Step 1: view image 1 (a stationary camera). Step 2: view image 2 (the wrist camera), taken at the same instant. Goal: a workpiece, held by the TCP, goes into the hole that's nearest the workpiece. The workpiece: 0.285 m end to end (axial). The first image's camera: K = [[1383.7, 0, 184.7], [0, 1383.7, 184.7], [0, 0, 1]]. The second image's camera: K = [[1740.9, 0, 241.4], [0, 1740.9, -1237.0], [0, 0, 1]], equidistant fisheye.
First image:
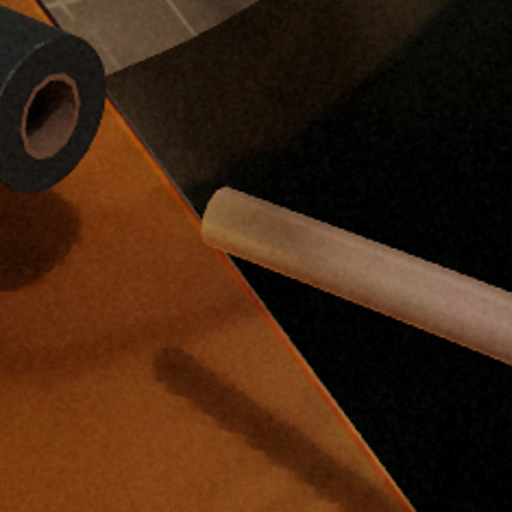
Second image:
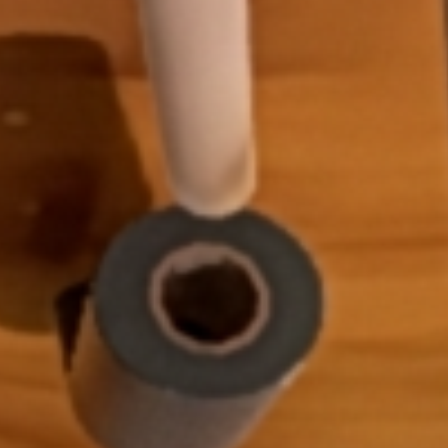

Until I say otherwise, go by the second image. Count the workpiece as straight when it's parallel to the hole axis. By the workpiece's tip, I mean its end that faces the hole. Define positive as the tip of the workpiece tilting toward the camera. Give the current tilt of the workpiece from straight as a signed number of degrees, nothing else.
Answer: -4
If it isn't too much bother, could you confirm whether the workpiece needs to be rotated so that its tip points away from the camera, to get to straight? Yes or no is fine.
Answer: No
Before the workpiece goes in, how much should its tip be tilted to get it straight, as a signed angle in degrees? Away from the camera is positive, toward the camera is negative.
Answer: -4°
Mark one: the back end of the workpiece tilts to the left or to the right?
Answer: left
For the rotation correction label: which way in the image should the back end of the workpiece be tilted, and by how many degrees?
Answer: Right, 7°
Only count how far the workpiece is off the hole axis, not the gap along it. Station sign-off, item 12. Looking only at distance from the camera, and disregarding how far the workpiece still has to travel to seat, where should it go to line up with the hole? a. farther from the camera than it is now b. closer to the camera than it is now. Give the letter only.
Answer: b
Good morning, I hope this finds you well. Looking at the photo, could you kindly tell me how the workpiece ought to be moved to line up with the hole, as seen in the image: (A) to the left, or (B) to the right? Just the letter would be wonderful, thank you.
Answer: B
